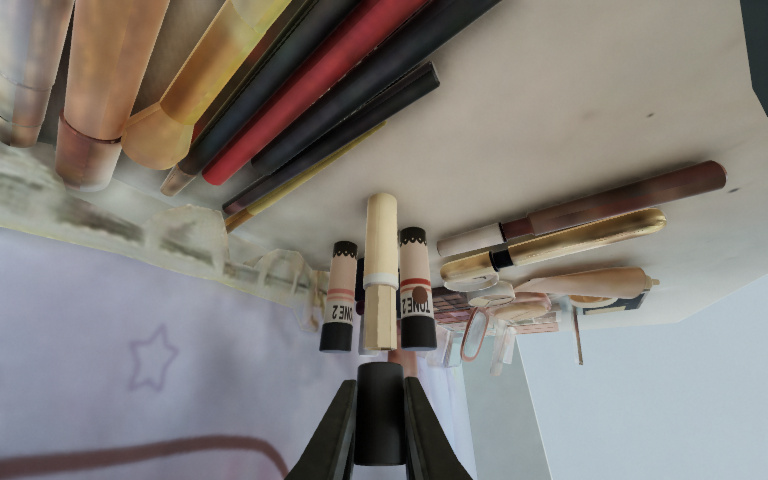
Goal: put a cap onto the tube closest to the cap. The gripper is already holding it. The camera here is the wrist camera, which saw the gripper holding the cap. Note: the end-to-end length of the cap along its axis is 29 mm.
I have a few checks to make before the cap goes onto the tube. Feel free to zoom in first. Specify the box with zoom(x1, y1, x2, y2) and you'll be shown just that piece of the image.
zoom(280, 300, 450, 470)
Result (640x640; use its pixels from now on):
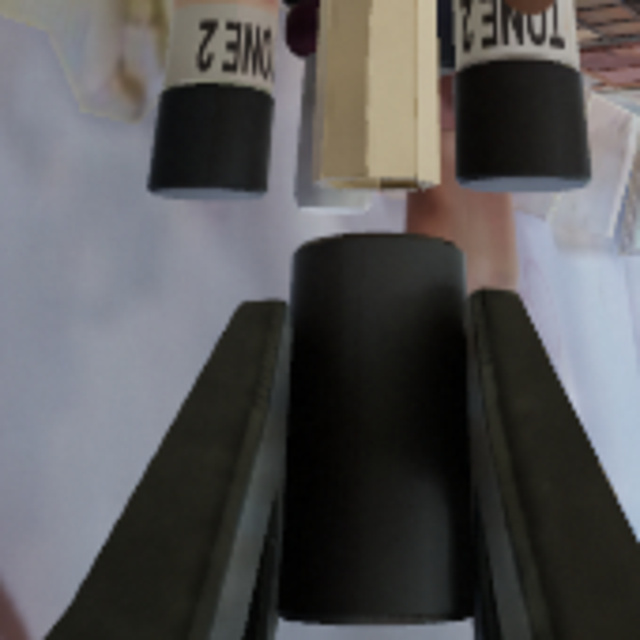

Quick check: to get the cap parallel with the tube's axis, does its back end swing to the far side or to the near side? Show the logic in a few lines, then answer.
If it were straight, the cap would be seen about 87° from end-on
It's seen about 79° from end-on
Its back end leans 87 - 79 = 8° to the near side, so its leading end points to the far side
=> far side

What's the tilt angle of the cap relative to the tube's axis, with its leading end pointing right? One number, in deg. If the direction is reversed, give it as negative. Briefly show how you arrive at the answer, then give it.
Leading end at (379, 250)
20 mm back along its center line: (378, 485)
If it were straight, that would be at (375, 483)
The difference has a component of 2.2 px right
At about 10.51 px/mm, that's 2.2 / 10.51 = 0.2 mm
Its back end leans asin(0.2 / 20) = 1° that way, so its leading end points left
=> -1
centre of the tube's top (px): (375, 184)
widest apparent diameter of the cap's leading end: 172 px
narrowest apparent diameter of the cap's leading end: 37 px
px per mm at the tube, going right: 9.0
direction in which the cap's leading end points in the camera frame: [0.00, -0.78, 0.62]
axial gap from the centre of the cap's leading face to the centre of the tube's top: 6.4 mm
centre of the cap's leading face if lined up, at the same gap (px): (374, 250)
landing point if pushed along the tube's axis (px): (379, 184)
